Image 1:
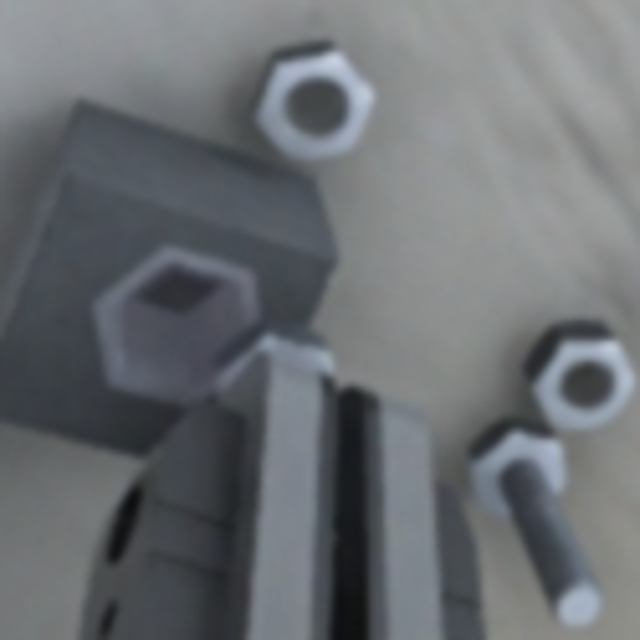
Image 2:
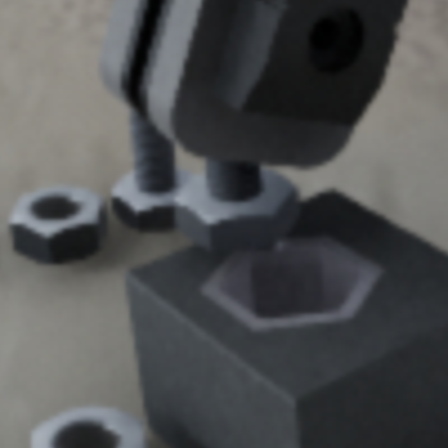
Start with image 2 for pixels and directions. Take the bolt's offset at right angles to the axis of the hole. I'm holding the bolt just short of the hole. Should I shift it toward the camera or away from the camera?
I should shift it toward the camera.
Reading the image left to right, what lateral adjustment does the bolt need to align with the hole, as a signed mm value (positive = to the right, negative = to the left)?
+5.1 mm
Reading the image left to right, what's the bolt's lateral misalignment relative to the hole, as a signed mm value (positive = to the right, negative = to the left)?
-5.1 mm
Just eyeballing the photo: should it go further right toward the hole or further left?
It should go further right.
